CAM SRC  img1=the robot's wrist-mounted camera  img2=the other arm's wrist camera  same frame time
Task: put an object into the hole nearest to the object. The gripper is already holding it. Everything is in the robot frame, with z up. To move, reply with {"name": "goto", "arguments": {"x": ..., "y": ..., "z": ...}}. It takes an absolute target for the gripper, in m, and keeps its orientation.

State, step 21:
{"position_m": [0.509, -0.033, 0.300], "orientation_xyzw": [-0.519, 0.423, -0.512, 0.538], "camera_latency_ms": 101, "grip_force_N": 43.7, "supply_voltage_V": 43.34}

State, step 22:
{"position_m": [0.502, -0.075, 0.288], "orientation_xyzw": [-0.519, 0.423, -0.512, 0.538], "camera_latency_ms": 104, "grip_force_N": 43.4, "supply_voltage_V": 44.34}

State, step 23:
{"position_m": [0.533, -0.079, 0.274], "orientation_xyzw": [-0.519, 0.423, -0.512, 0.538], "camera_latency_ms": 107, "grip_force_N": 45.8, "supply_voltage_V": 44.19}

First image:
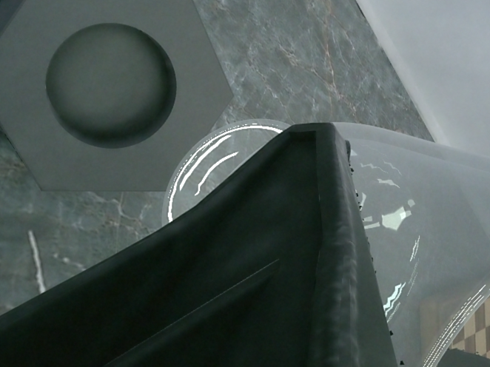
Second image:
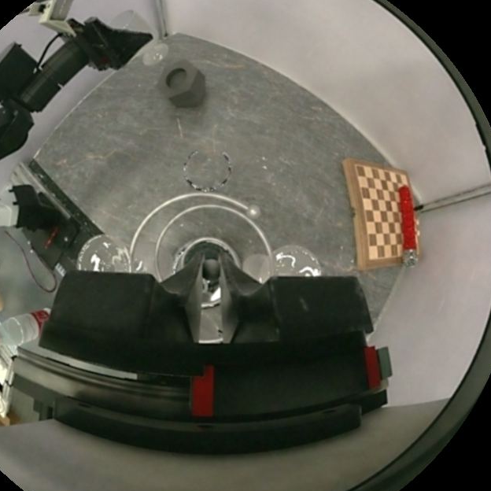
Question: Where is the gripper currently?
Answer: [0.533, -0.079, 0.274]
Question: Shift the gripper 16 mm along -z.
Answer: {"name": "goto", "arguments": {"x": 0.533, "y": -0.079, "z": 0.258}}
